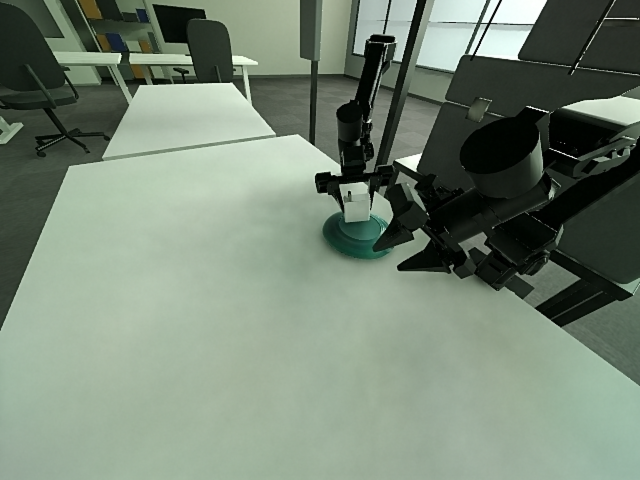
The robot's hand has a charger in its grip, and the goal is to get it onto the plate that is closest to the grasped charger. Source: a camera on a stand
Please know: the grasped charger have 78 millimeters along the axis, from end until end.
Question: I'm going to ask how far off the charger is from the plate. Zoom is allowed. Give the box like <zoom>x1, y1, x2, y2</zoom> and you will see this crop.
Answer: <zoom>290, 170, 400, 280</zoom>
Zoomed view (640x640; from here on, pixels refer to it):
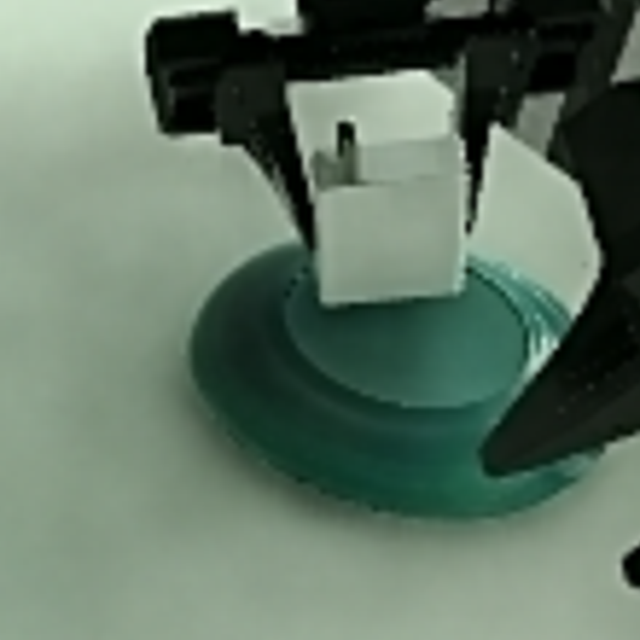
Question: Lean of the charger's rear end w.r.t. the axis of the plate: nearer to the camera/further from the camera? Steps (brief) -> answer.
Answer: If it were straight, the charger would be seen about 53° from end-on
It's seen about 47° from end-on
Its rear end leans 53 - 47 = 6° nearer to the camera, so its lower end points further from the camera
Final answer: Nearer
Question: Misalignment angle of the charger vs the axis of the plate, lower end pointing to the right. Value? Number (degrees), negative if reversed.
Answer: +9
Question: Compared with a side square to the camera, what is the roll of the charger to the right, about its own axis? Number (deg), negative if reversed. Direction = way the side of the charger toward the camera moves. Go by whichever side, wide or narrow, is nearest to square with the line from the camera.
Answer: +8
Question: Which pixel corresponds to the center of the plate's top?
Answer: [402, 323]
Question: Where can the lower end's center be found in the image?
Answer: [387, 279]
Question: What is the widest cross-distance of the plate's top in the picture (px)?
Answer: 274 px
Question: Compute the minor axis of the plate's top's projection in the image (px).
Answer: 171 px
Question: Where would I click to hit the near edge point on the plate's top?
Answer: [381, 413]
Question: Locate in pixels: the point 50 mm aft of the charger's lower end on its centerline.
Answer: [388, 185]
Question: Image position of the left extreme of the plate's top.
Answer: [271, 293]
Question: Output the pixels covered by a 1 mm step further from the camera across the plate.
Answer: 1.5
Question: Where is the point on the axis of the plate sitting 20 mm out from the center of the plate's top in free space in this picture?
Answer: [412, 285]
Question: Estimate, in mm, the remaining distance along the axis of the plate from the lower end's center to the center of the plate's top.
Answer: Hard to tell from this far: probably 0 to 44 mm. A closer look would help.
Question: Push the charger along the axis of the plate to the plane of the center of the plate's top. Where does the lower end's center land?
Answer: [383, 296]
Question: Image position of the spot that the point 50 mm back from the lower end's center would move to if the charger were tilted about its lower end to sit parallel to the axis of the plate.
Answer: [410, 180]
